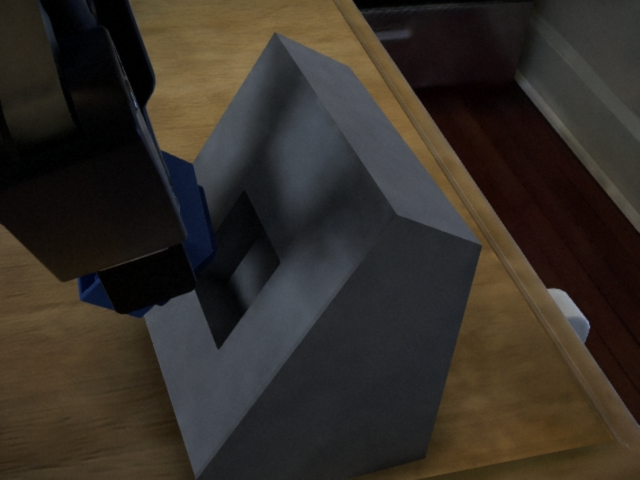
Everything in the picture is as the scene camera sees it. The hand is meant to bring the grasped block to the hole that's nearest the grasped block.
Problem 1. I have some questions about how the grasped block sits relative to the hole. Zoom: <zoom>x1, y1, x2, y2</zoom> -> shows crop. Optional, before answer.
<zoom>0, 70, 360, 430</zoom>
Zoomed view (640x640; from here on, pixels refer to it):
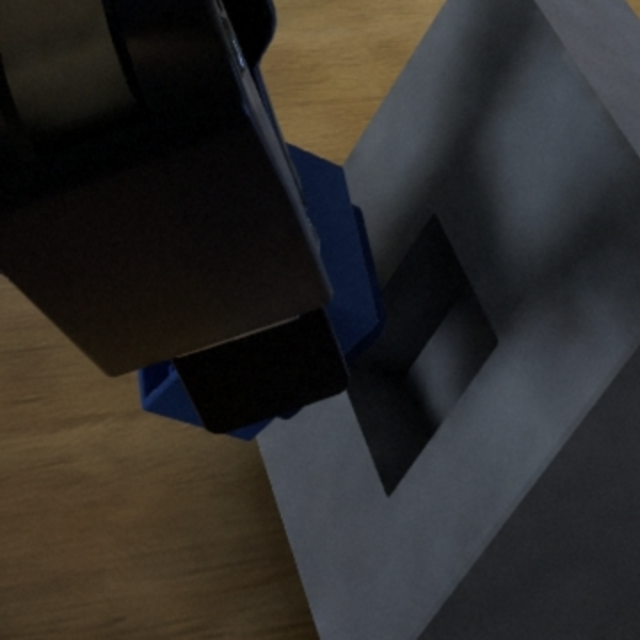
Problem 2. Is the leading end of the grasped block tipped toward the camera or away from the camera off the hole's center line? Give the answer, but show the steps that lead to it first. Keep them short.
Leading end at (322, 312)
10 mm back along its center line: (269, 293)
If it were straight, that would be at (265, 296)
The difference has a component of 2.6 px toward the camera
At about 3.03 px/mm, that's 2.6 / 3.03 = 0.9 mm
Its rear end leans asin(0.9 / 10) = 5° that way, so its leading end points away from the camera
So: away
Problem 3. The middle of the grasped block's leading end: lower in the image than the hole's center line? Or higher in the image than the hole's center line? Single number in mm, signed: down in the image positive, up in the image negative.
-2.3
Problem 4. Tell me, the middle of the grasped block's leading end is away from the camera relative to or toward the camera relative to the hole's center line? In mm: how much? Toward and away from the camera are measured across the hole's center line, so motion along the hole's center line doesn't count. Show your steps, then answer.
Leading end at (322, 312), hole at (411, 352)
Gap along the axis ≈ 14.7 mm
Pushed straight in, it lands at (401, 334)
Its miss has a component of 14.7 px away from the camera
Scale that way ≈ 3.33 px/mm
Offset = 14.7 / 3.33 = 4.4 mm
So: 4.4 mm away
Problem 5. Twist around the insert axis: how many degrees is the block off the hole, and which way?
11°, clockwise
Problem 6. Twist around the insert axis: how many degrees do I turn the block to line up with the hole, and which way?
11°, counterclockwise
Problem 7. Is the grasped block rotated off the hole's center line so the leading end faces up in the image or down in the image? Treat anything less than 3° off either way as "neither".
down
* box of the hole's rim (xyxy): [334, 211, 499, 499]
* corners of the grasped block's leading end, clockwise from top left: (259, 297), (360, 197), (391, 329), (282, 428)
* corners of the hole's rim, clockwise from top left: (434, 211), (499, 342), (387, 499), (334, 361)
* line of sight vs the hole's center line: 58°
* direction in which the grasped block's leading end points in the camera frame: [0.70, 0.29, 0.65]
